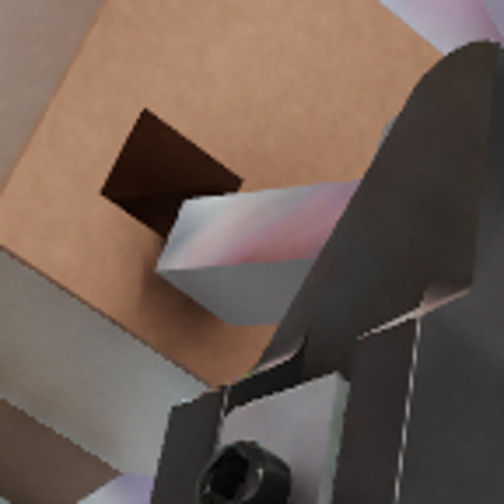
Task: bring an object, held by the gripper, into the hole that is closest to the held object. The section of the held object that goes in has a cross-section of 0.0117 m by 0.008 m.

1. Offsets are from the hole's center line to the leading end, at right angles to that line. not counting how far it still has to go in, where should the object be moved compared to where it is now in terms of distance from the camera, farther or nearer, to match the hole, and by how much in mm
nearer, 1 mm

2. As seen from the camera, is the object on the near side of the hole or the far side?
far

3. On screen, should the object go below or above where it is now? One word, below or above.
above

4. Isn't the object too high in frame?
No

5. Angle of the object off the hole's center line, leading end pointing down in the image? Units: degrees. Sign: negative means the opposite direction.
-1

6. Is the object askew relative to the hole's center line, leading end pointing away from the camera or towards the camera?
Towards

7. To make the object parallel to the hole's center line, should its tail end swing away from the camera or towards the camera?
Towards
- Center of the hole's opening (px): [173, 186]
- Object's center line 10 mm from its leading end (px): [276, 258]
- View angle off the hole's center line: 32 degrees
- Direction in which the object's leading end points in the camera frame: [-0.73, 0.13, 0.67]
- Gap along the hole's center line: 3 mm
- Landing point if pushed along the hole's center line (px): [192, 264]
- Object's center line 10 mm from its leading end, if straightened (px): [264, 258]
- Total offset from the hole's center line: 8 mm
